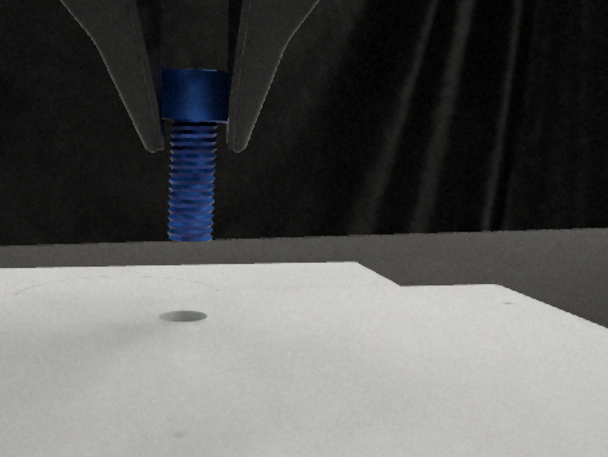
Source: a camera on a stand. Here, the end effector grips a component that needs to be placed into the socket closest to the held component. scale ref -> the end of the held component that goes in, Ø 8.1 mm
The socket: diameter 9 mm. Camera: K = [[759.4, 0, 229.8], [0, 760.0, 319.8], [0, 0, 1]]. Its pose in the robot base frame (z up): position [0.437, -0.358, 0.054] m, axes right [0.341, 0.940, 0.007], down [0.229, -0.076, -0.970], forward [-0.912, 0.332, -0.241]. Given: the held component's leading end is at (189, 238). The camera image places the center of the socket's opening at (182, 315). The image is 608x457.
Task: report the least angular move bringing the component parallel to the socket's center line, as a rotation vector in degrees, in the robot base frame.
[2, -1, 0]

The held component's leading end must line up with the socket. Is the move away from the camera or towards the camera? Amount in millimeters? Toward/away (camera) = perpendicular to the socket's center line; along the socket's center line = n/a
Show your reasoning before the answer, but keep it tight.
Lower end at (189, 238), socket at (182, 315)
Gap along the axis ≈ 15.2 mm
Pushed straight in, it lands at (190, 321)
Its miss has a component of 6.0 px towards the camera
Scale that way ≈ 1.29 px/mm
Offset = 6.0 / 1.29 = 4.7 mm
So: away, 4.7 mm

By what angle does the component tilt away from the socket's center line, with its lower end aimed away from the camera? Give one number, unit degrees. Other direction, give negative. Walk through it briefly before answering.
If it were straight, the component would be seen about 82° from end-on
It's seen about 82° from end-on
Its upper end leans 82 - 82 = 0°
So: 0

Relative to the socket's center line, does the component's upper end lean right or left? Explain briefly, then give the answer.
Lower end at (189, 238)
20 mm back along its center line: (194, 121)
If it were straight, that would be at (189, 121)
The difference has a component of 5.3 px right
At about 5.86 px/mm, that's 5.3 / 5.86 = 0.9 mm
Its upper end leans asin(0.9 / 20) = 3° that way, so its lower end points left
So: right
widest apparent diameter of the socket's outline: 48 px
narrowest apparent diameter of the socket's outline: 11 px
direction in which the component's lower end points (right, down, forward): [-0.05, 0.97, 0.25]
